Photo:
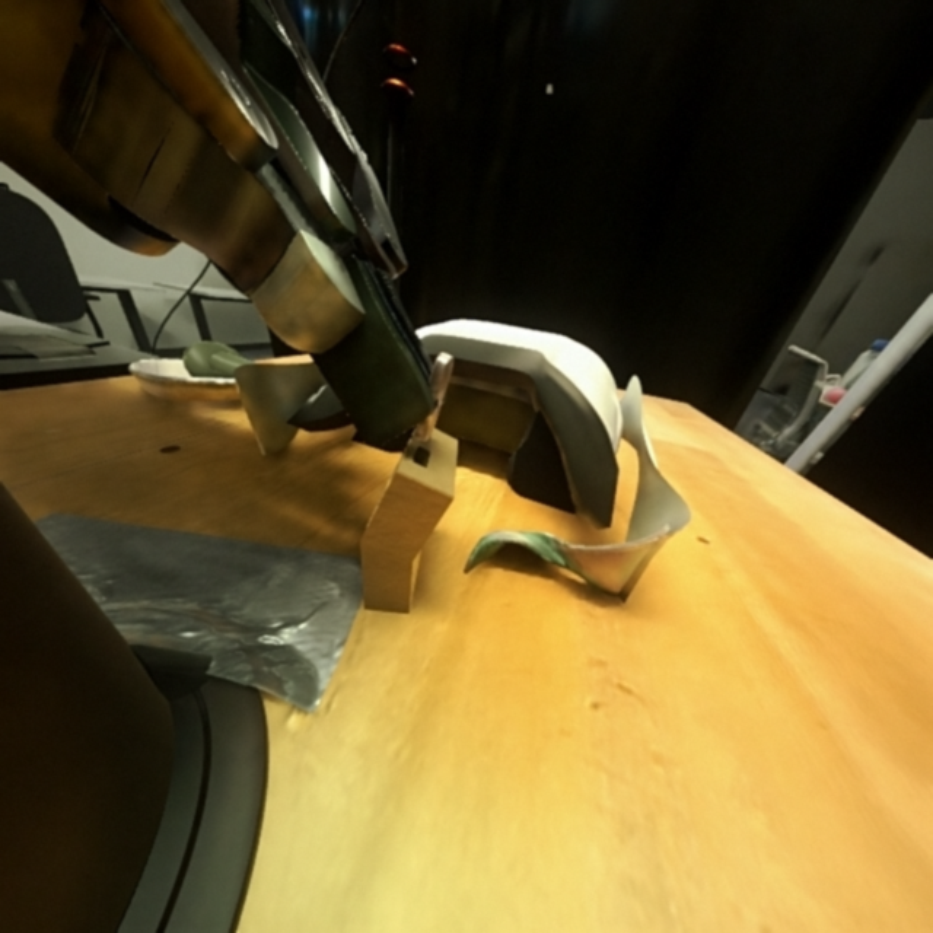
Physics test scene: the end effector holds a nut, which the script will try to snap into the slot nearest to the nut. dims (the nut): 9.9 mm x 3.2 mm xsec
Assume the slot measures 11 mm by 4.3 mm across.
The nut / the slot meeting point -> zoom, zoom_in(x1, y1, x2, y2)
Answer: zoom_in(330, 300, 530, 500)
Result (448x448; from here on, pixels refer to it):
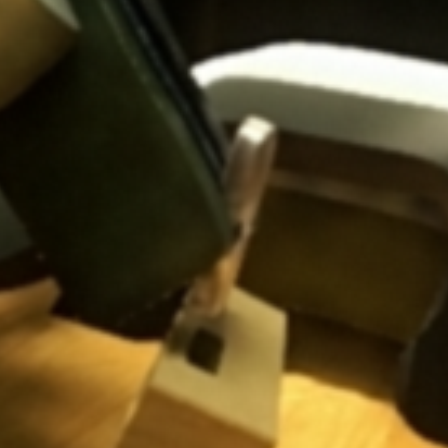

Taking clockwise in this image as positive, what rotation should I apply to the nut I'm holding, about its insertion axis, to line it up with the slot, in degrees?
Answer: -9.9°

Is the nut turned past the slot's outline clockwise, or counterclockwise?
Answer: clockwise

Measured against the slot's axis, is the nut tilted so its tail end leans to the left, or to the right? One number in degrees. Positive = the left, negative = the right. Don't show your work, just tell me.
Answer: +10.8

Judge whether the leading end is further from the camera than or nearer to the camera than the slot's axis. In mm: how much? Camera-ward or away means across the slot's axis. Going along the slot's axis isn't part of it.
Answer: Further, 3 mm

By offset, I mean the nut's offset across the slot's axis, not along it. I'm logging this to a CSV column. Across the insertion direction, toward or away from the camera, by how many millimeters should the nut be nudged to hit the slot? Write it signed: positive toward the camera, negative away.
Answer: 3

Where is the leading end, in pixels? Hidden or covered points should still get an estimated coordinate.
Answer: (206, 310)

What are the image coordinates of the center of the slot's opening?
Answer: (206, 350)

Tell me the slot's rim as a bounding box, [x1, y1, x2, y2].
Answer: [183, 325, 226, 377]

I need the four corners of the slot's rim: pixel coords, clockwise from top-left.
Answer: (197, 325), (226, 340), (216, 377), (183, 361)

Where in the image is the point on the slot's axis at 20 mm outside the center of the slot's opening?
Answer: (281, 213)

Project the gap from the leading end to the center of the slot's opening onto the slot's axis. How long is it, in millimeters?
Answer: 4 mm

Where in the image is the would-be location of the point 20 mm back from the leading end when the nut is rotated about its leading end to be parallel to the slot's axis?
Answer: (280, 171)

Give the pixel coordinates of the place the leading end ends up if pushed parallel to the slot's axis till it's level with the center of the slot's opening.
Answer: (195, 332)

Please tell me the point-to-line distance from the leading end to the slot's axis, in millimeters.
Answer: 4 mm
